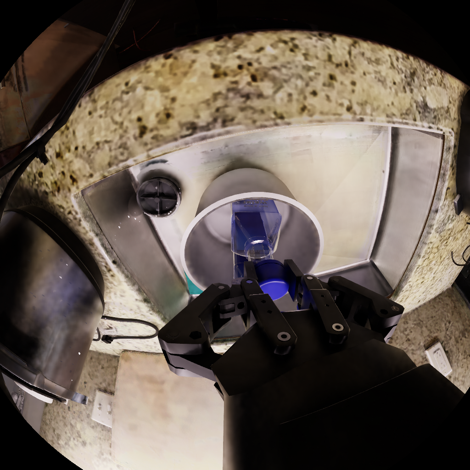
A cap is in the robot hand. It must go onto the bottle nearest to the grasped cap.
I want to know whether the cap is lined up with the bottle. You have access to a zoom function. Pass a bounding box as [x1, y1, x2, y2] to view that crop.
[220, 220, 320, 320]
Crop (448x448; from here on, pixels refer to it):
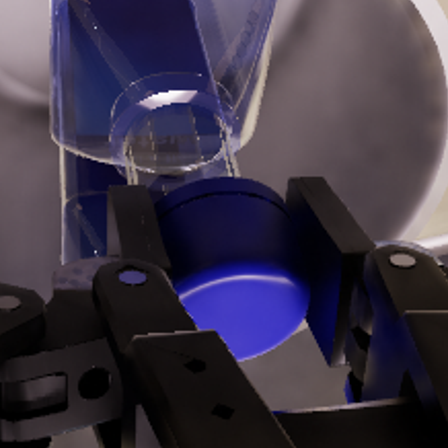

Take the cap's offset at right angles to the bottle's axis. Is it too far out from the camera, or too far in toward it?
Too far in toward the camera, 7.2 mm.

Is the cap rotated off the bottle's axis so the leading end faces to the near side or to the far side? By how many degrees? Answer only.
Far side, 1 degree
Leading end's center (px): (214, 235)
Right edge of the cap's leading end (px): (290, 218)
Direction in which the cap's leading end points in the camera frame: [-0.03, -0.56, 0.83]
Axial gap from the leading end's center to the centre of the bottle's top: 1.71 cm
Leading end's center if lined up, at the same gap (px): (198, 262)
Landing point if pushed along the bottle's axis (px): (202, 178)
